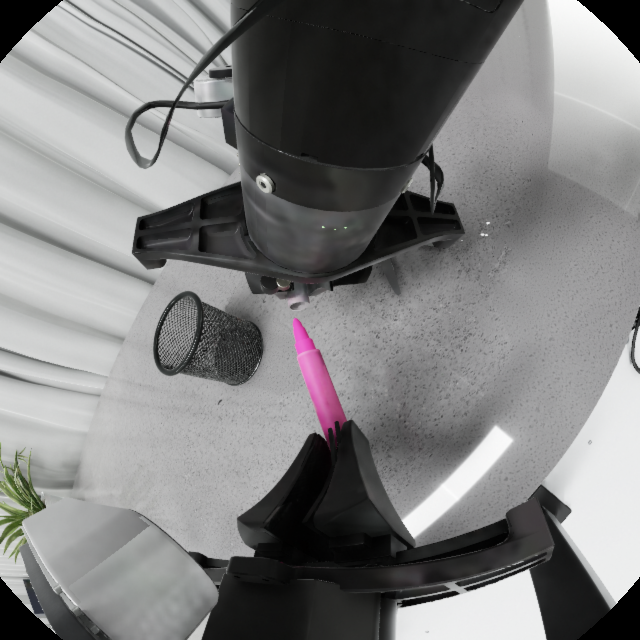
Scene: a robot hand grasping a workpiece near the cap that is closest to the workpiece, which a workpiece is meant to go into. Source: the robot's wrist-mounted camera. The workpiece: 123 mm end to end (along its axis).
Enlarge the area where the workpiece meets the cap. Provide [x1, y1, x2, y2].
[230, 260, 340, 370]
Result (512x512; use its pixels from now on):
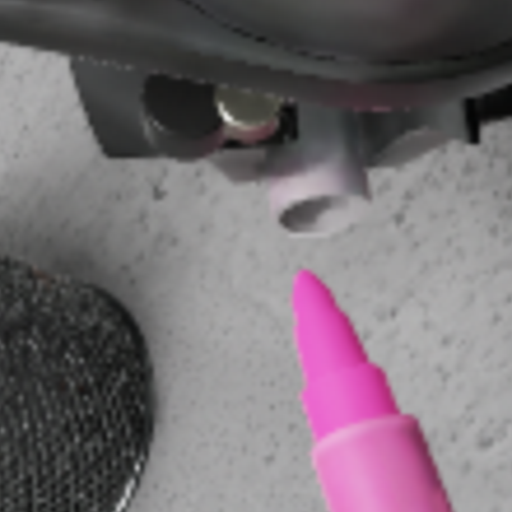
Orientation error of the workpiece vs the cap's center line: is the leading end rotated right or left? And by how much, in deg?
left, 10.7 degrees
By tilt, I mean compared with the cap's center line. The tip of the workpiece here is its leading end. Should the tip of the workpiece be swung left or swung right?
It should be swung right.
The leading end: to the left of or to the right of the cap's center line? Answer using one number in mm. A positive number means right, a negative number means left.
-3.8
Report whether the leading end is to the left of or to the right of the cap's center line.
left
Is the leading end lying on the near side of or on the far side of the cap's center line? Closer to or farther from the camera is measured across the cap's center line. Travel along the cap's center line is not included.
near side
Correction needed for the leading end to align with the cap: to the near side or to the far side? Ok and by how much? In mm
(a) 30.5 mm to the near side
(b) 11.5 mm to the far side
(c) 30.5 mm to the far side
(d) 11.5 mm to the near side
b
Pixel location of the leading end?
(302, 271)
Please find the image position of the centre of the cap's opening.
(321, 215)
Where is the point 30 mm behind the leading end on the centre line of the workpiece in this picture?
(374, 473)
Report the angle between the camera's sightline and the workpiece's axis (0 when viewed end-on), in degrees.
66.3 degrees
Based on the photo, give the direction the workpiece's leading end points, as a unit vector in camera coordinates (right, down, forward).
[-0.34, -0.87, 0.37]
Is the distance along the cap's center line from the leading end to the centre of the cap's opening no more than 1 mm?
no
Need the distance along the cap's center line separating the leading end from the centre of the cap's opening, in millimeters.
13.3 mm
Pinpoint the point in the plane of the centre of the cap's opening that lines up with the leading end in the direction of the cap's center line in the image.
(290, 184)
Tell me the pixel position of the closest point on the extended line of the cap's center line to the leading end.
(333, 298)
